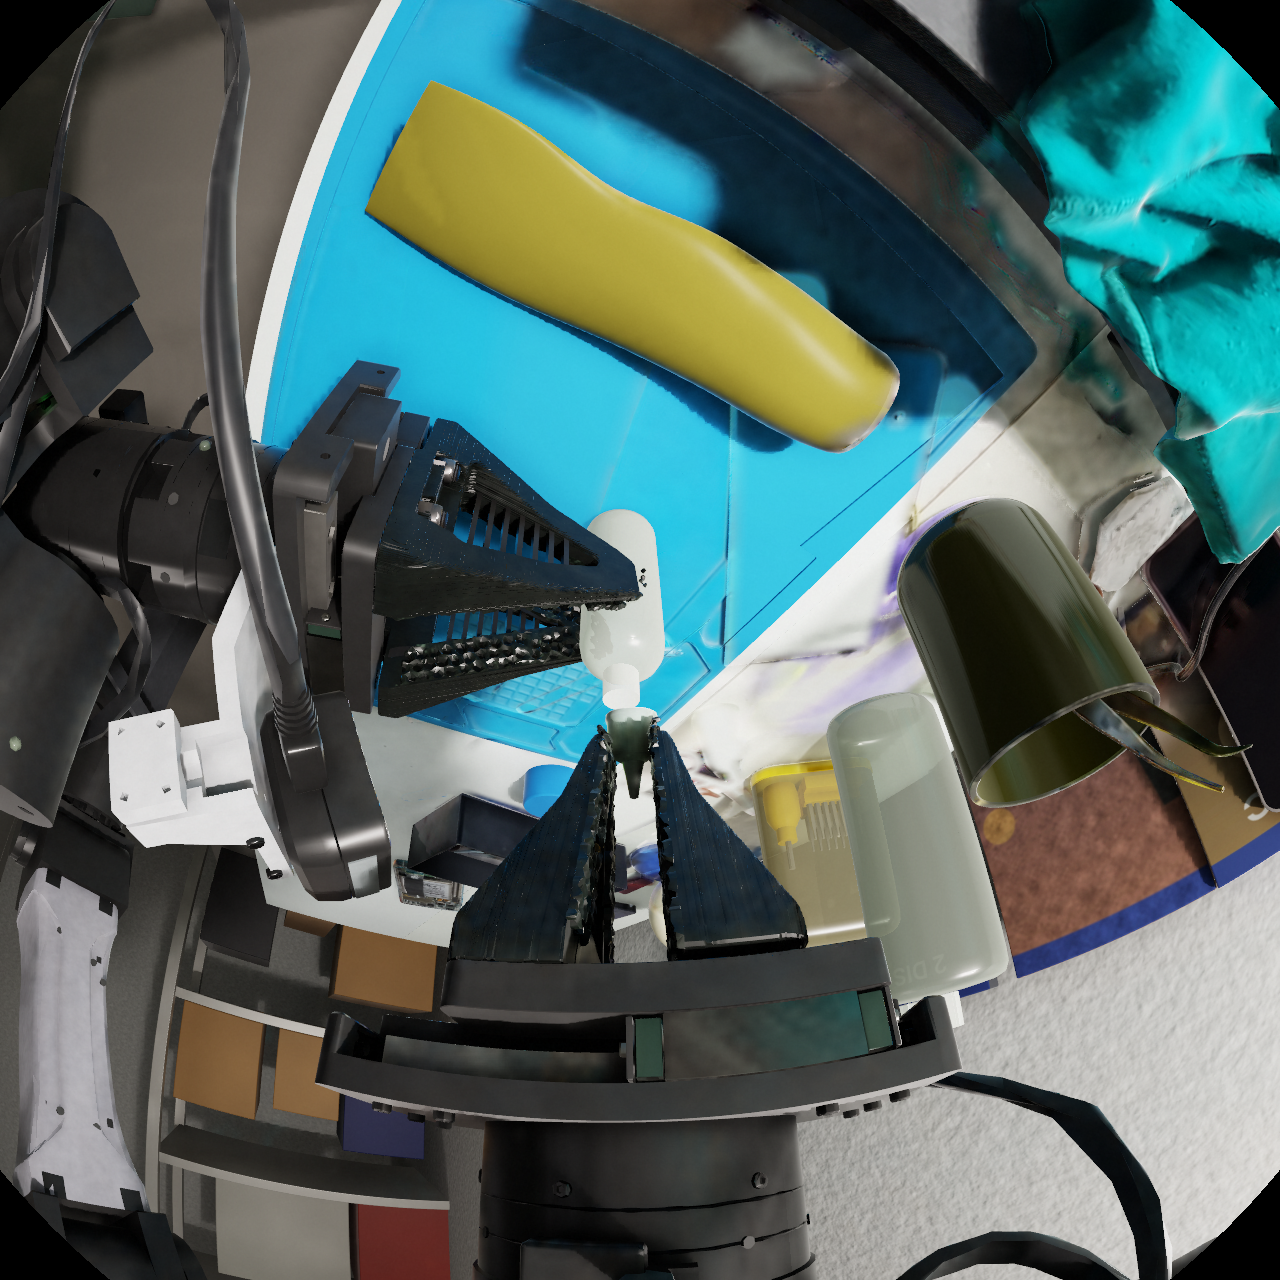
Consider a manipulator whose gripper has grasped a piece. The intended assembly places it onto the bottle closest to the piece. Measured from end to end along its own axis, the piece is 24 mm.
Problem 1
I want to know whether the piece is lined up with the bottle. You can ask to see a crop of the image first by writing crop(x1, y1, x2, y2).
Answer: crop(530, 660, 720, 850)
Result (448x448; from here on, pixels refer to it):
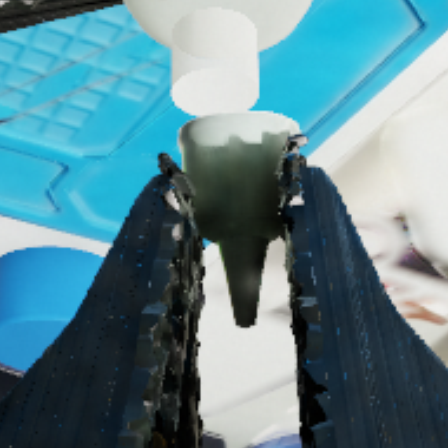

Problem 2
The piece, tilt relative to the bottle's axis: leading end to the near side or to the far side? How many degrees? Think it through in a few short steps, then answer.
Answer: Leading end at x=238, y=131
20 mm back along its center line: x=245, y=292
If it were straight, that would be at x=243, y=278
The difference has a component of 19.3 px to the far side
At about 3.95 px/mm, that's 19.3 / 3.95 = 4.9 mm
Its tail end leans asin(4.9 / 20) = 14° that way, so its leading end points to the near side
So: near side, 14°

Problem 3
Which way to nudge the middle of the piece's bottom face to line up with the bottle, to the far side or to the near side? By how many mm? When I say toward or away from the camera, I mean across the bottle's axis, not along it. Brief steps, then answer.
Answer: Leading end at x=238, y=131, bottle at x=215, y=93
Gap along the axis ≈ 5.3 mm
Pushed straight on, it lands at x=237, y=95
Its miss has a component of 2.6 px to the far side
Scale that way ≈ 4.68 px/mm
Offset = 2.6 / 4.68 = 0.6 mm
So: near side, 0.6 mm
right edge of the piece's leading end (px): x=300, y=129
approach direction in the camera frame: [-0.03, -0.75, 0.66]
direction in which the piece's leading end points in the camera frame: [-0.04, -0.89, 0.45]
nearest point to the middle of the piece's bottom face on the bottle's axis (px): x=215, y=129
